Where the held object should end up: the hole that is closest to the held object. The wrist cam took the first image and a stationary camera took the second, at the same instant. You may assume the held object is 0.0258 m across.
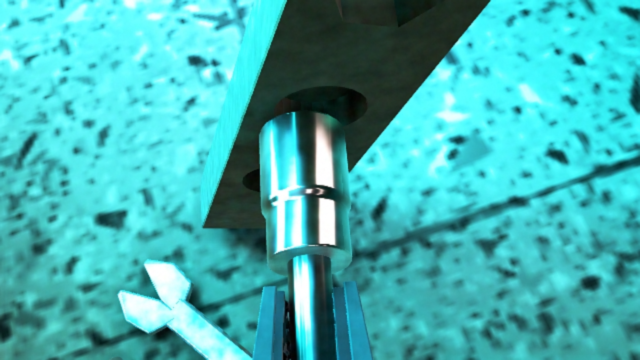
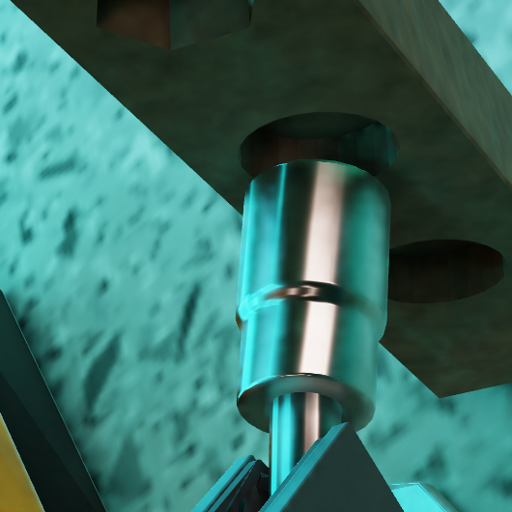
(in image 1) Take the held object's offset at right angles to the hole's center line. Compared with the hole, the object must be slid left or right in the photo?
Right
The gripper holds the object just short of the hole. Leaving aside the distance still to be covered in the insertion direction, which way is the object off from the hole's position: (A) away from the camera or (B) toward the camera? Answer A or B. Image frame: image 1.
A
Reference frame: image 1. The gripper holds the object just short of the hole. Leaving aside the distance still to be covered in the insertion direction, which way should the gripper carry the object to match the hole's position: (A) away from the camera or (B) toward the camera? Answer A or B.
B
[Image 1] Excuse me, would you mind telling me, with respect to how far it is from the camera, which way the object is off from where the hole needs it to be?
Too far from the camera
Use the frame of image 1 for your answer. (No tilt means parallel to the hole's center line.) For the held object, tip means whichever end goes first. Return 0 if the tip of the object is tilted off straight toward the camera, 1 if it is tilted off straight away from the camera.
1
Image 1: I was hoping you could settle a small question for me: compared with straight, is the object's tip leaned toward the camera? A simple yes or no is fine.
No
